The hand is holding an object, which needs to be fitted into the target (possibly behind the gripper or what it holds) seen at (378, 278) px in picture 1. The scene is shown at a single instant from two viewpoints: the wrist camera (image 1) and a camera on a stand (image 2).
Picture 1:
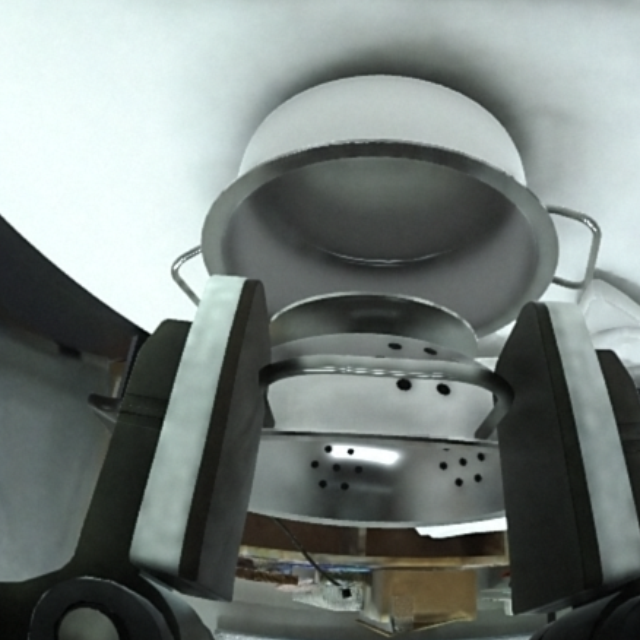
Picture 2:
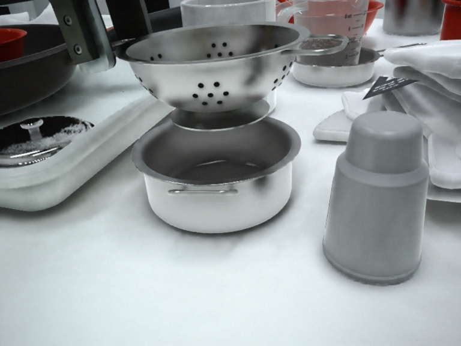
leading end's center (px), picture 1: (370, 349)
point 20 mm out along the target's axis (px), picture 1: (376, 342)
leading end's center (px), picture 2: (220, 111)
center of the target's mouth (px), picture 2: (216, 142)
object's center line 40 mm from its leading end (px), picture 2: (212, 38)
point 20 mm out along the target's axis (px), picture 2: (213, 110)
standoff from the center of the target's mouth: 20 mm
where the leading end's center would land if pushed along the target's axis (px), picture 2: (222, 143)
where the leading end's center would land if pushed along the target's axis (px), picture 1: (373, 287)

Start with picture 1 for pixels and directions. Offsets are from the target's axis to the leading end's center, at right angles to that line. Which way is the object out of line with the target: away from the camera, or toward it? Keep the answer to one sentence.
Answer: It is out of line away from the camera.

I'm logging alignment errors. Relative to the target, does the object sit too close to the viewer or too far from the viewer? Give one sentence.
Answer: It sits too far from the viewer.

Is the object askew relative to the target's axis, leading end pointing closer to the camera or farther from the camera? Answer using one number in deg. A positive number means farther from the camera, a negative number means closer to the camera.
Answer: 1

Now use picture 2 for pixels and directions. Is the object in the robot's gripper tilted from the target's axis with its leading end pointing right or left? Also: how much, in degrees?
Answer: right, 1°
